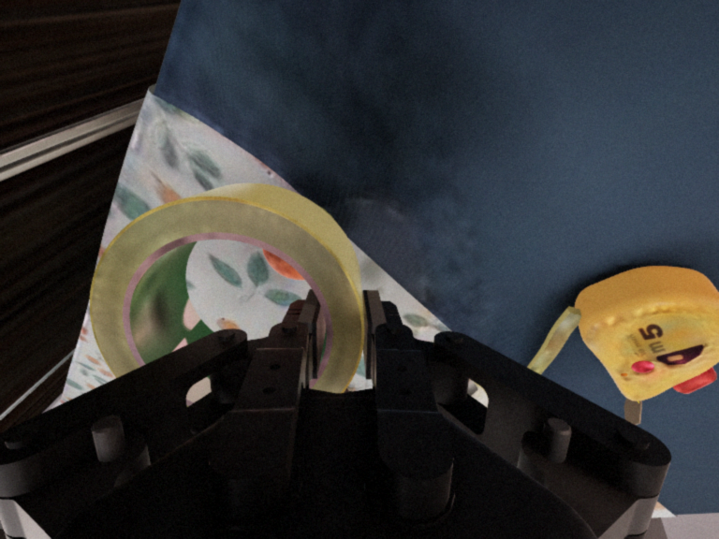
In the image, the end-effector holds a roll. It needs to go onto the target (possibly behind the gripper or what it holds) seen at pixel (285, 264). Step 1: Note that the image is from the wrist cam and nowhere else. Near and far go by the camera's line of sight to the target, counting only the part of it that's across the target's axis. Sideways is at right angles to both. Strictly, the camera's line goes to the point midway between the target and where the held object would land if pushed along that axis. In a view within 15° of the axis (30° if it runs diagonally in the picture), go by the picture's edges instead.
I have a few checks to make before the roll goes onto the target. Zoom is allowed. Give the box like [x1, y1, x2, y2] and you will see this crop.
[110, 120, 470, 480]
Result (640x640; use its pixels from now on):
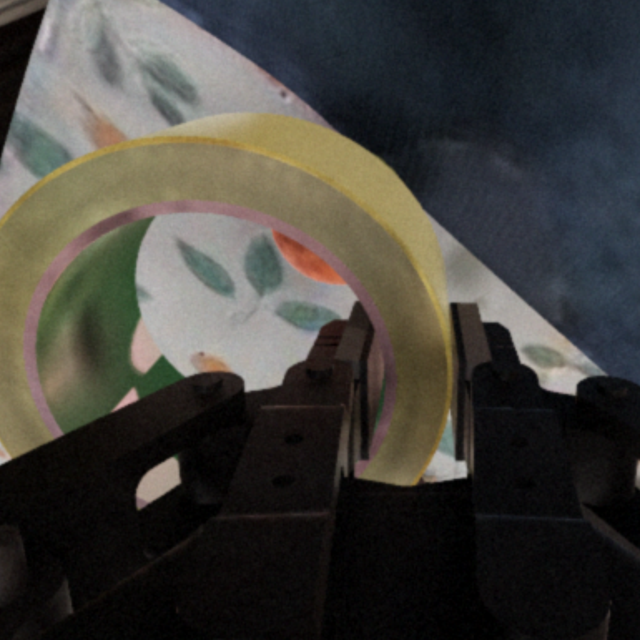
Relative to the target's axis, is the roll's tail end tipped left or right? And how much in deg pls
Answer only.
right, 1 deg
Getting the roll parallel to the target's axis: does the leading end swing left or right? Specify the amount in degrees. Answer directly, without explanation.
right, 1 deg
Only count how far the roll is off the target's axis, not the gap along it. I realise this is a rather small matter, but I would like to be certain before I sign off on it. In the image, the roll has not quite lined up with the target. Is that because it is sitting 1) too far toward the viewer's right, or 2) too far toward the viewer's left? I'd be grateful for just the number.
2
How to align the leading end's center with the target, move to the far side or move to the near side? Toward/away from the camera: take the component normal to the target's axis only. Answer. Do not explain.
far side
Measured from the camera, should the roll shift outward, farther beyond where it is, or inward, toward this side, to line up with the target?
Outward
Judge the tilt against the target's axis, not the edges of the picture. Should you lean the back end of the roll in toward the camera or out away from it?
away
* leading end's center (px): (267, 297)
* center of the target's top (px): (312, 257)
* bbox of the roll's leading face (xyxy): [83, 112, 447, 450]
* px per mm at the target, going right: 3.1
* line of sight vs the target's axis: 47 deg
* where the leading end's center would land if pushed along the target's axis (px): (307, 239)
